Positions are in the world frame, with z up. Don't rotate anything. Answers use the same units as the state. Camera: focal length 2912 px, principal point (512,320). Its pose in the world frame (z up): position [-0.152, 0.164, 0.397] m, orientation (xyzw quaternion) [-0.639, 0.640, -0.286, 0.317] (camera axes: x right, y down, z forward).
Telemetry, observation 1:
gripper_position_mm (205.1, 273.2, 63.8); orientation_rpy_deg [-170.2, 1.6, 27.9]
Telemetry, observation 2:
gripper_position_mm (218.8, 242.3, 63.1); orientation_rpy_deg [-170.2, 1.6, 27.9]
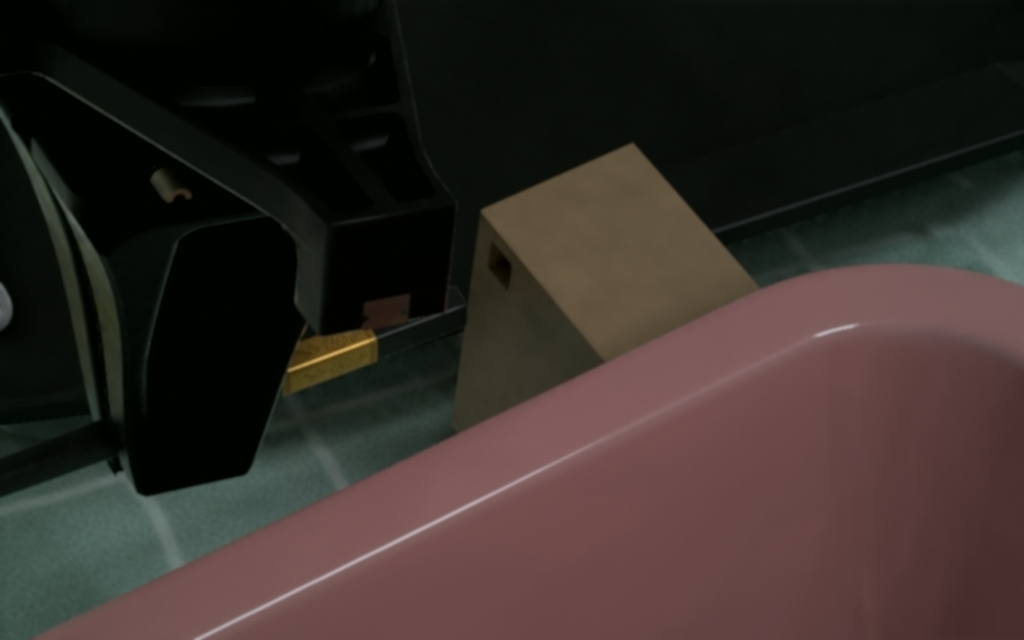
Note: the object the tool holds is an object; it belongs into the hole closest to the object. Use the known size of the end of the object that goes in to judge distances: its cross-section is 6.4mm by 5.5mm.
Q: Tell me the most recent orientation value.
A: [-170.2, 1.6, 27.9]

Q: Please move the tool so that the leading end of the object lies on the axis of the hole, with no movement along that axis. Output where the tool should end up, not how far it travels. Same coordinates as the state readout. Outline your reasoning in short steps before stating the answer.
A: Now at (218.8, 242.3, 63.1)
Move by (-0.3, -0.2, 5.2)
x: 218.8 - 0.3 = 218.5
y: 242.3 - 0.2 = 242.1
z: 63.1 + 5.2 = 68.3
=> (218.5, 242.1, 68.3)
